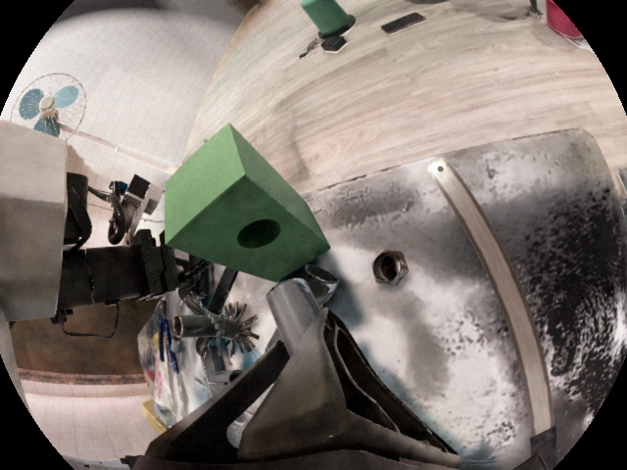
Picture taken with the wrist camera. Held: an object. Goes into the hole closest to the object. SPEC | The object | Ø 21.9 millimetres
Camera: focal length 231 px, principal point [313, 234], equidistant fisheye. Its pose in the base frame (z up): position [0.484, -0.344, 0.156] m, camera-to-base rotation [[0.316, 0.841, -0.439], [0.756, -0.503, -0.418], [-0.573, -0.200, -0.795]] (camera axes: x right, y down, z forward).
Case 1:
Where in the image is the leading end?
[286, 289]

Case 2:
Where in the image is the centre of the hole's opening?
[259, 234]

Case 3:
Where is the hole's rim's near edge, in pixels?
[254, 221]

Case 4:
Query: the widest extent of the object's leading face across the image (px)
43

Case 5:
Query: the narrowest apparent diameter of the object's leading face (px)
20

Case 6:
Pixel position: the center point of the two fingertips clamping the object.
[307, 334]

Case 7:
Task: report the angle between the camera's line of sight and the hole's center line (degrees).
56

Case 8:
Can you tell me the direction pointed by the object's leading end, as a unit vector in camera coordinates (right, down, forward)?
[-0.41, -0.70, 0.58]

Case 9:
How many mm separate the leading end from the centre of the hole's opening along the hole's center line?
36.1 mm

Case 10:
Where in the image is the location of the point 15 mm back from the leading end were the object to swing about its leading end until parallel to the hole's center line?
[297, 316]

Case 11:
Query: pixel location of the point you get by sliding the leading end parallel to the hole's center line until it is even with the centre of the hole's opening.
[264, 233]

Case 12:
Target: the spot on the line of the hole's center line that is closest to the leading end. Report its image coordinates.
[280, 291]

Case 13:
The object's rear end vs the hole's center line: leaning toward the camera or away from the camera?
Toward

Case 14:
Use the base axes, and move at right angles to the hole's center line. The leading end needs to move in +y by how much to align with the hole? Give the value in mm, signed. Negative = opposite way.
-2.0

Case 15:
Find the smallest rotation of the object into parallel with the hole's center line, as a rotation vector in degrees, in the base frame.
[-1, 5, -5]

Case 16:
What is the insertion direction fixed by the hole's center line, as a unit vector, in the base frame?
[-0.99, -0.11, 0.00]

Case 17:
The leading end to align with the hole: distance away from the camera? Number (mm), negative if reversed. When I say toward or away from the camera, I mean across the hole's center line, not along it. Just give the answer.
-0.7

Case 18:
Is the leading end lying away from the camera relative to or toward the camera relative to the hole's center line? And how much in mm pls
0.7 mm away

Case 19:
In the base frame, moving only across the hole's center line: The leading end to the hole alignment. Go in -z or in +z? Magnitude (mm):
2.4 mm +z
